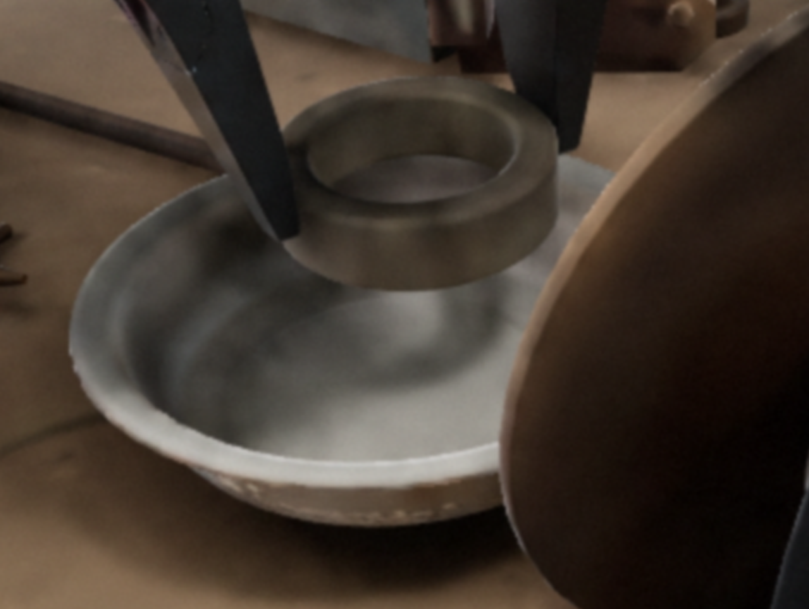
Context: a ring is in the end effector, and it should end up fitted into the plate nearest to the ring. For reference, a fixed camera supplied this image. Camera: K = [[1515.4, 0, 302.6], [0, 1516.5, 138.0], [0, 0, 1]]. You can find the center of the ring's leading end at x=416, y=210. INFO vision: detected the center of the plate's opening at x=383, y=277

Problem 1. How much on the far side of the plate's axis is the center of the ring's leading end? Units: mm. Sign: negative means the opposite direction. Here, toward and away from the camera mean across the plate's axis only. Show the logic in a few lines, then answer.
Bottom at x=416, y=210, plate at x=383, y=277
Gap along the axis ≈ 2.6 mm
Pushed straight in, it lands at x=417, y=223
Its miss has a component of 50.3 px away from the camera
Scale that way ≈ 2.98 px/mm
Offset = 50.3 / 2.98 = 16.9 mm
So: 16.9

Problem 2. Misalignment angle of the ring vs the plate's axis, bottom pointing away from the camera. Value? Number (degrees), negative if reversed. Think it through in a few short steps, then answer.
Bottom at x=416, y=210
10 mm back along its center line: x=412, y=161
If it were straight, that would be at x=412, y=159
The difference has a component of 1.9 px toward the camera
At about 2.66 px/mm, that's 1.9 / 2.66 = 0.7 mm
Its top leans asin(0.7 / 10) = 4° that way, so its bottom points away from the camera
So: 4

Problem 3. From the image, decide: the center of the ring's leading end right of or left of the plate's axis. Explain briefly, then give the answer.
Bottom at x=416, y=210, plate at x=383, y=277
Gap along the axis ≈ 2.6 mm
Pushed straight in, it lands at x=417, y=223
Its miss has a component of 39.5 px right
Scale that way ≈ 5.88 px/mm
Offset = 39.5 / 5.88 = 6.7 mm
So: Right

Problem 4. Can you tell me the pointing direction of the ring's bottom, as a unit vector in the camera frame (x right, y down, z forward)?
[0.11, 0.86, 0.50]
